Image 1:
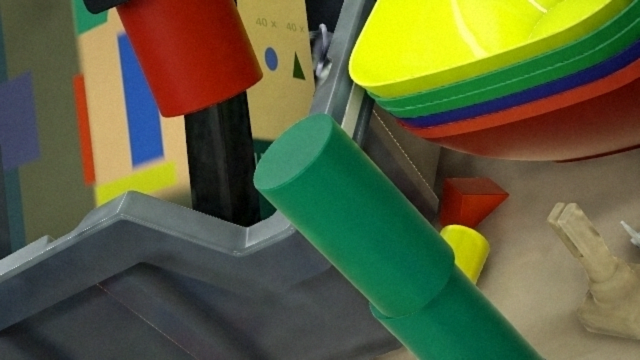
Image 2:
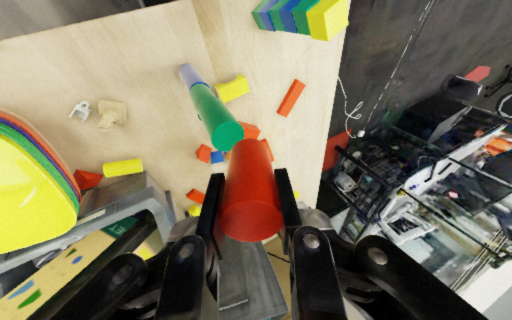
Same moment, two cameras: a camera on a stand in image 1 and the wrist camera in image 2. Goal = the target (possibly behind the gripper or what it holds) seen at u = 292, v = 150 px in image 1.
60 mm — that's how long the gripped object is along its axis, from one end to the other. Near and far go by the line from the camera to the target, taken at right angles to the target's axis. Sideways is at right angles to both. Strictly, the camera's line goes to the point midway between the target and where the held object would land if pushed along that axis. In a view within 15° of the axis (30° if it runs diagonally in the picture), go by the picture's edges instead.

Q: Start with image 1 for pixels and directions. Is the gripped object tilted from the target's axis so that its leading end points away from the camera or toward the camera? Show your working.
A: If it were straight, the gripped object would be seen about 71° from end-on
It's seen about 81° from end-on
Its rear end leans 81 - 71 = 10° away from the camera, so its leading end points toward the camera
So: toward
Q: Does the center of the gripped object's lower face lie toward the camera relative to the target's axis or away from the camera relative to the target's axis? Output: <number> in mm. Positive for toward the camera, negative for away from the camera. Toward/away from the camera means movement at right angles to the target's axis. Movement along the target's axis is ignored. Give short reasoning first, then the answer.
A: Image 1: leading end at (213, 96), target at (292, 150)
Image 2: leading end at (249, 155), target at (228, 137)
Let g be the gap along the axis, d the offset away from image 1's camera, and s the offset to the right in image 1
s ≈ -5.1 mm
In image 1 it looks 25.2 mm out along the axis: 0.92 g + 0.4 d = 25.2
In image 2 it looks 6.1 mm across the axis (right is positive): -0.89 d - 0.45 s = 6.1
Solving: g = 29.3 mm, d = -4.3 mm
So: 4.3
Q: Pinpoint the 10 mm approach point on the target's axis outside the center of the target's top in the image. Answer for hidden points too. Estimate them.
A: (269, 127)
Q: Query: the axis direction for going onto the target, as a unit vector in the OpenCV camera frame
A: [0.63, 0.65, 0.43]
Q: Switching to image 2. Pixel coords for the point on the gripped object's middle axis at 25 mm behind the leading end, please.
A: (250, 176)
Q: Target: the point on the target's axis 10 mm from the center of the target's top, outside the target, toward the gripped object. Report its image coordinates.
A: (232, 143)
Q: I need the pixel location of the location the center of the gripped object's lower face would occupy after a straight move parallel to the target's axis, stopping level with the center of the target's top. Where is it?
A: (236, 136)
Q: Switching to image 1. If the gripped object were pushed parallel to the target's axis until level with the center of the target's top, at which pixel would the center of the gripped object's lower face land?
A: (283, 167)
